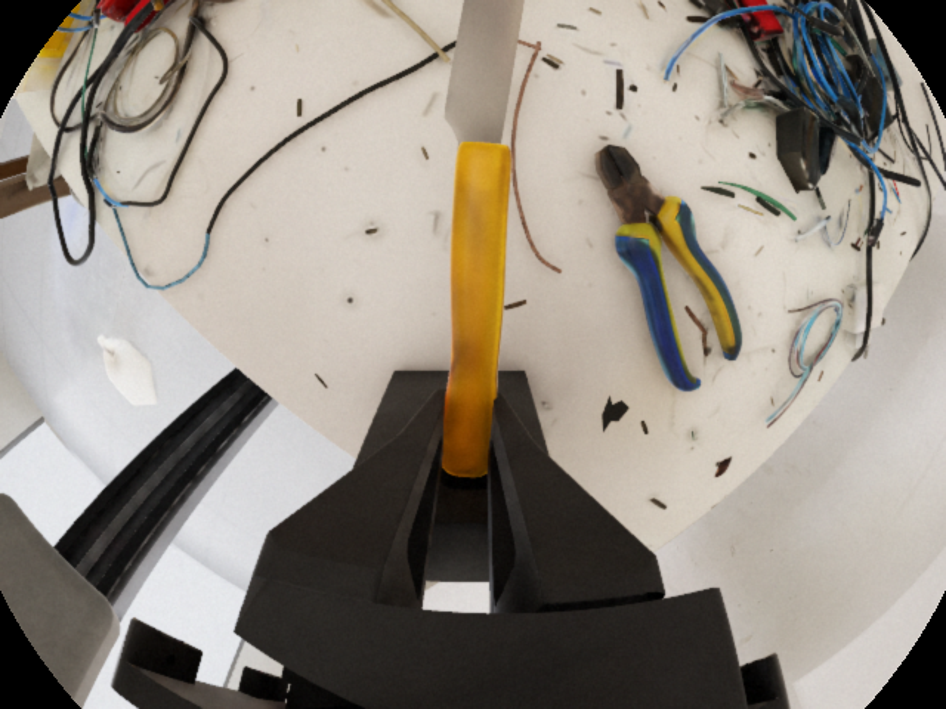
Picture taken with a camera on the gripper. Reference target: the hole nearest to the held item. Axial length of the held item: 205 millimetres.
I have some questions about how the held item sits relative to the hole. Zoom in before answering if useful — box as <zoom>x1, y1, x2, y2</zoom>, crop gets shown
<zoom>300, 290, 560, 550</zoom>
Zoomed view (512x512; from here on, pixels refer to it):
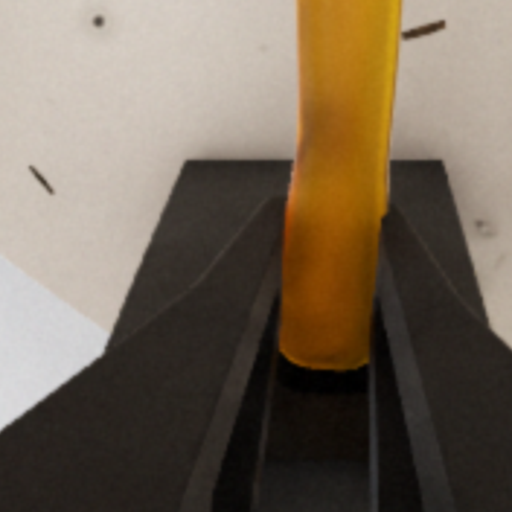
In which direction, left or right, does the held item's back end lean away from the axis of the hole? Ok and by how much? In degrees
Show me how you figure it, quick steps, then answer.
Leading end at (326, 359)
50 mm back along its center line: (343, 93)
If it were straight, that would be at (323, 92)
The difference has a component of 19.6 px right
At about 6.99 px/mm, that's 19.6 / 6.99 = 2.8 mm
Its back end leans asin(2.8 / 50) = 3° that way, so its leading end points left
Answer: right, 3°
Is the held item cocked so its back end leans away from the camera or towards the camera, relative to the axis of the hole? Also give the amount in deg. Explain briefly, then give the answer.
Leading end at (326, 359)
50 mm back along its center line: (343, 93)
If it were straight, that would be at (323, 92)
The difference has a component of 0.6 px towards the camera
At about 2.42 px/mm, that's 0.6 / 2.42 = 0.2 mm
Its back end leans asin(0.2 / 50) = 0° that way
Answer: 0°
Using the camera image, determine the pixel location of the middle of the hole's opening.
(329, 371)
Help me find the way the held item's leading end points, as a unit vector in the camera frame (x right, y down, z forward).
[-0.06, 0.92, 0.40]
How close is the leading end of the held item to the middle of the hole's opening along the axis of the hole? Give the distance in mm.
2.7 mm
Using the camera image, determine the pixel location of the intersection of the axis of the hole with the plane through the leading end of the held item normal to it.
(329, 359)
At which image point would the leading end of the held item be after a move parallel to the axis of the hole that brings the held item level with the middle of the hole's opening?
(326, 370)
